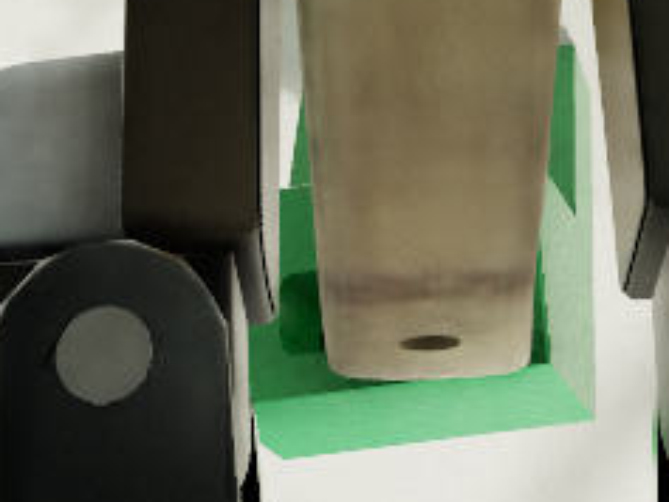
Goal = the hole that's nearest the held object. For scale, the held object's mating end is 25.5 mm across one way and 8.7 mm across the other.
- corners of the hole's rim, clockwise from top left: (277, 275), (479, 246), (486, 328), (279, 357)
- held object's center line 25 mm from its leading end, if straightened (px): (376, 289)

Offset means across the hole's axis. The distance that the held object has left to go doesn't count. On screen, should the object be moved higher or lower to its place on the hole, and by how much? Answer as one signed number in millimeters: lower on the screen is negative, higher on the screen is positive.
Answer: +6.8 mm

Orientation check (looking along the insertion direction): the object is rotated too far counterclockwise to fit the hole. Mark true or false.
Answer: False

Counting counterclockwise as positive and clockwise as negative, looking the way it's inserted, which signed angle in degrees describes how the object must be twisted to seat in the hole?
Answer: 1.6°

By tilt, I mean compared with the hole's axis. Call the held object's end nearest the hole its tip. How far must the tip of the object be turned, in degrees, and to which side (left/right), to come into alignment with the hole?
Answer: 15.1 degrees, right

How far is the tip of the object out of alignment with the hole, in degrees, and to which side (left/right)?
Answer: 15.1 degrees, left
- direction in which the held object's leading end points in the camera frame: [0.02, 0.51, 0.86]
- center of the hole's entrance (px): (379, 301)
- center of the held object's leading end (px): (431, 347)
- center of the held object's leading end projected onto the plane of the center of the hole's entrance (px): (434, 349)
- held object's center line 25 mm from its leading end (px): (431, 293)

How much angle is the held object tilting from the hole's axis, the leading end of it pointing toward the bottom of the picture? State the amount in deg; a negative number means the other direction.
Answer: -1.6
